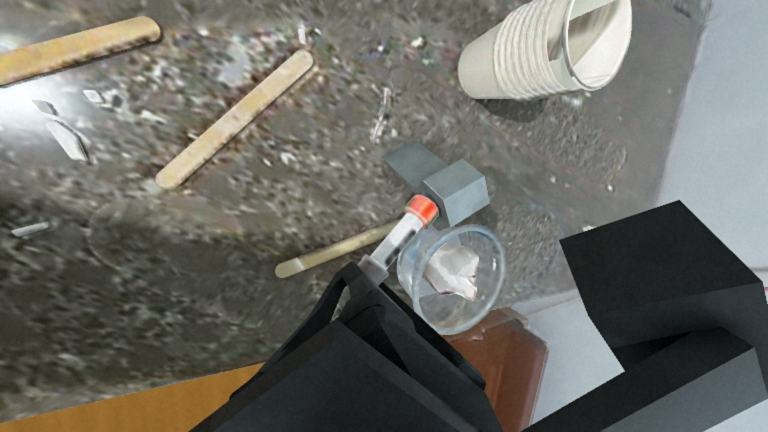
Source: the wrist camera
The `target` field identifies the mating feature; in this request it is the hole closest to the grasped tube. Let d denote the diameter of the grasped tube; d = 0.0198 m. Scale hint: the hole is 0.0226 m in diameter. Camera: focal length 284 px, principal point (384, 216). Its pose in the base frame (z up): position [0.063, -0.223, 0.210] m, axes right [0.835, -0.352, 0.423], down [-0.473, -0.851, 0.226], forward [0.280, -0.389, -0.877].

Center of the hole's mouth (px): (430, 207)
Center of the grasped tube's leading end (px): (427, 203)
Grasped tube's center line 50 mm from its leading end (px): (377, 264)
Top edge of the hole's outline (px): (422, 192)
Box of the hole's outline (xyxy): [420, 191, 442, 222]
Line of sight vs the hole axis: 64.7 deg
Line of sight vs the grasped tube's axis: 69.4 deg
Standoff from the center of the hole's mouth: 4.1 mm
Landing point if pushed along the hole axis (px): (432, 200)
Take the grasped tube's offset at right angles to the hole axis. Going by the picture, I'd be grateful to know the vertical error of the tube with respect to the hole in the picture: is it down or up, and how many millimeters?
Up, 2.9 mm
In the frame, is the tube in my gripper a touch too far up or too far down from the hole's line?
up
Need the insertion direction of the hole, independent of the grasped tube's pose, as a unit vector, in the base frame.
[1.00, 0.00, 0.00]
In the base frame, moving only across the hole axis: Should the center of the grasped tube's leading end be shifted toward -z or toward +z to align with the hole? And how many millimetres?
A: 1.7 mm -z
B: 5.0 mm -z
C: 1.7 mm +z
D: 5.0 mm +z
B
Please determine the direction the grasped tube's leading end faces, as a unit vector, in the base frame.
[0.95, 0.31, -0.09]
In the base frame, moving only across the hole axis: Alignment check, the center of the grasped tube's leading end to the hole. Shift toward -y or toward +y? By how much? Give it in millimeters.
-y, 5.8 mm
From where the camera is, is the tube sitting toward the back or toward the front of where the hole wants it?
front
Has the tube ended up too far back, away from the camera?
No
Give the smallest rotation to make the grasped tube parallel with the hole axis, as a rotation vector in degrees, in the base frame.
[0, -5, -18]
